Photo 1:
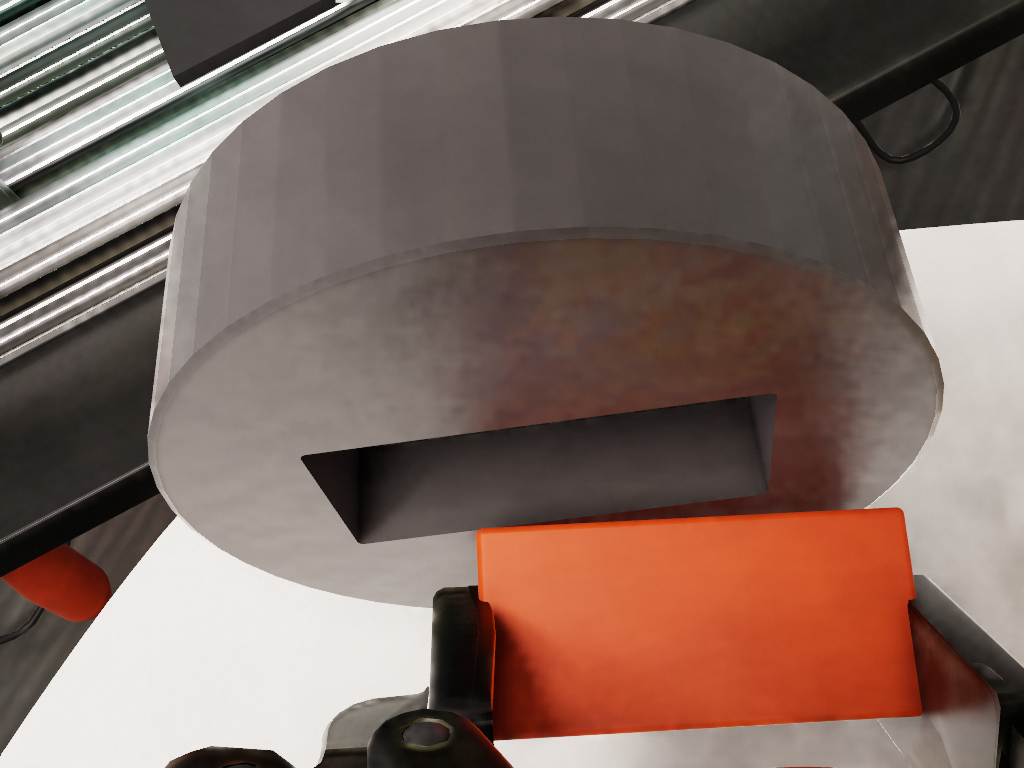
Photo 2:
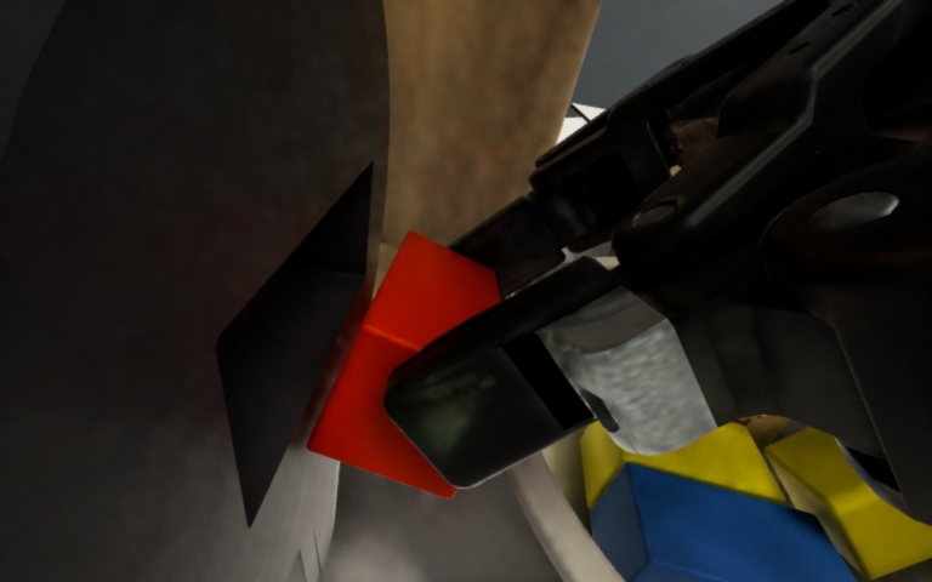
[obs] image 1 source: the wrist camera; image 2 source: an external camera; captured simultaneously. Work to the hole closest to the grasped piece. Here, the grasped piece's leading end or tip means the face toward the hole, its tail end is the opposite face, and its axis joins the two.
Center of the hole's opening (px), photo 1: x=547, y=476
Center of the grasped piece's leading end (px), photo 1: x=675, y=530
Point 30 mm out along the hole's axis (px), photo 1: x=567, y=688
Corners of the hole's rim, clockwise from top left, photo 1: x=298, y=455, x=777, y=392, x=768, y=493, x=359, y=544
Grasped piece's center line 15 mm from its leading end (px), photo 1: x=685, y=634
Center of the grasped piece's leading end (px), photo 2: x=369, y=311
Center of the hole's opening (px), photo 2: x=328, y=293
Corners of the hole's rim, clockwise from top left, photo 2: x=373, y=159, x=365, y=278, x=248, y=531, x=213, y=341
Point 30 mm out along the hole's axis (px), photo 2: x=501, y=321
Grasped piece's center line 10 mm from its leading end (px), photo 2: x=410, y=329
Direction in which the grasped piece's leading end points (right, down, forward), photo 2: [-0.89, -0.41, -0.18]
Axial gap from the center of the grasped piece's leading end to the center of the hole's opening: 4.1 mm
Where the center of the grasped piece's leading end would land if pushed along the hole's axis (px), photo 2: x=351, y=308
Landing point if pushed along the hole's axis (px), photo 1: x=672, y=505
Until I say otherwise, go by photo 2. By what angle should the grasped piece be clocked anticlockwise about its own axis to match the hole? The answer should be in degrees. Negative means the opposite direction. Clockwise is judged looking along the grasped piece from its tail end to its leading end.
+9
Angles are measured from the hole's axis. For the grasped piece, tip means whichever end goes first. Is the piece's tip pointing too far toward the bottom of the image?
No
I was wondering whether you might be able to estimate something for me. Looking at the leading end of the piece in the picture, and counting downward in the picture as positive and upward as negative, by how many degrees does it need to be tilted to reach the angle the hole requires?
+14°
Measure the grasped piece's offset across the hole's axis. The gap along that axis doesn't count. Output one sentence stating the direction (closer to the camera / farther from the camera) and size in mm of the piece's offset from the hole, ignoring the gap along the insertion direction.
The piece is 22.4 mm farther from the camera.
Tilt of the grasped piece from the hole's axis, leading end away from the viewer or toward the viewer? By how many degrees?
7° toward
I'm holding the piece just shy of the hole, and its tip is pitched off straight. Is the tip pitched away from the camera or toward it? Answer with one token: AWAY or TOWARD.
TOWARD
